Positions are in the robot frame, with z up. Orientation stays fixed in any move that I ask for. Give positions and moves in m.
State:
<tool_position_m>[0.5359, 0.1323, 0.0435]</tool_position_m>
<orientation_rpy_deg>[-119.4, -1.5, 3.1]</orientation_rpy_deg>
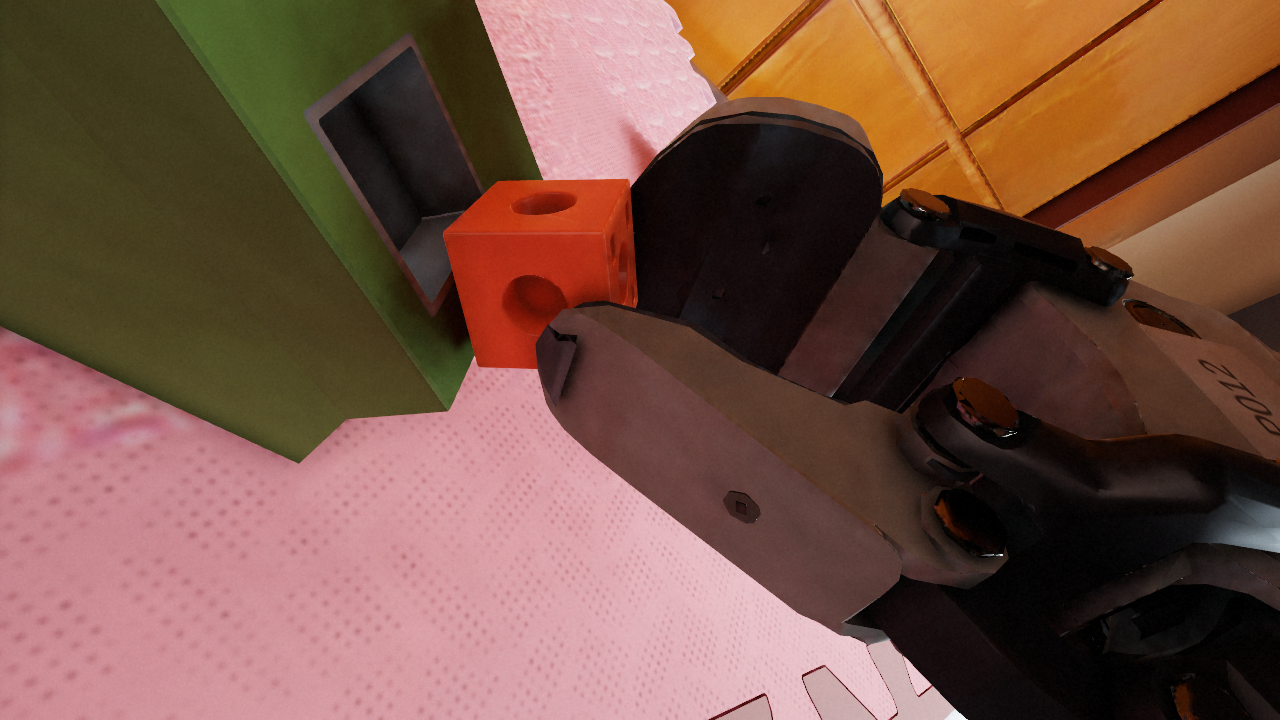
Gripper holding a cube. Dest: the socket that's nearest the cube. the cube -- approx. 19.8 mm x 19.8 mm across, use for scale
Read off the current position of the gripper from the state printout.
[0.5359, 0.1323, 0.0435]
